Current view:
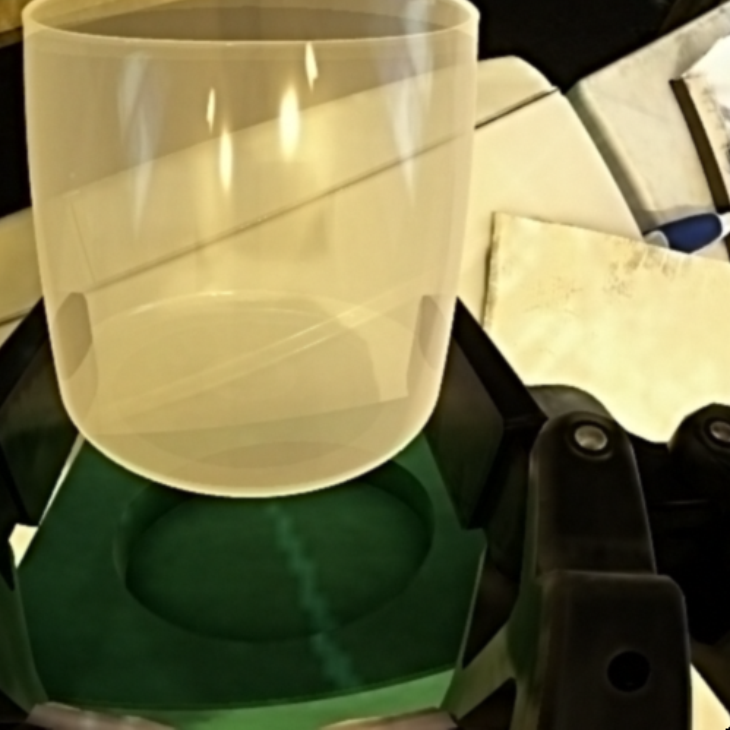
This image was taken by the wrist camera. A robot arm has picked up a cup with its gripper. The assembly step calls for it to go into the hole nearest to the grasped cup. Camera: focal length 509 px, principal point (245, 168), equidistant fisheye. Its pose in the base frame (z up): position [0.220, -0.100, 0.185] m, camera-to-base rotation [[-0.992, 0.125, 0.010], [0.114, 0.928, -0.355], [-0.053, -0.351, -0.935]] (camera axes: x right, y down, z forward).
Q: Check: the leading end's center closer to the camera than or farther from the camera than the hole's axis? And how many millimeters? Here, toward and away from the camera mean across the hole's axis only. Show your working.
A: Leading end at (249, 379), hole at (271, 520)
Gap along the axis ≈ 38.7 mm
Pushed straight in, it lands at (273, 545)
Its miss has a component of 25.4 px closer to the camera
Scale that way ≈ 2.99 px/mm
Offset = 25.4 / 2.99 = 8.5 mm
Answer: Closer, 8.5 mm
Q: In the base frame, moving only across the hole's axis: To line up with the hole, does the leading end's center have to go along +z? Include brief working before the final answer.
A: Move right ≈ 0.3 mm, along [-1.00, -0.02, -0.05]
Move farther from the camera ≈ 8.5 mm, along [0.05, -0.36, -0.93]
z: 0.3 × -0.05 + 8.5 × -0.93 = -7.9 mm
Answer: No
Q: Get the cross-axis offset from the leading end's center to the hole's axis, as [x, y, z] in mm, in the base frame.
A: [0.2, -3.1, -7.9]
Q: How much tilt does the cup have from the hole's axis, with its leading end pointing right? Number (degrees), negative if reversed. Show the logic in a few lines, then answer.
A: Leading end at (249, 379)
50 mm back along its center line: (250, 70)
If it were straight, that would be at (210, 78)
The difference has a component of 38.8 px right
At about 6.56 px/mm, that's 38.8 / 6.56 = 5.9 mm
Its rear end leans asin(5.9 / 50) = 7° that way, so its leading end points left
Answer: -7
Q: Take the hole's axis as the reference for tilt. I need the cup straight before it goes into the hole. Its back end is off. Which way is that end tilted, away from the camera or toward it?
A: Toward the camera.
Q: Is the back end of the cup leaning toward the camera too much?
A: Yes
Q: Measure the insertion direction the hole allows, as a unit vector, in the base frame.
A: [0.00, 0.93, -0.36]
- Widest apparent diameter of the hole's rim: 324 px
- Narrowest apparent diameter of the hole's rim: 197 px
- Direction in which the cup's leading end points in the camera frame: [0.00, 0.99, 0.14]
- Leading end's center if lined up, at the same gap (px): (248, 361)
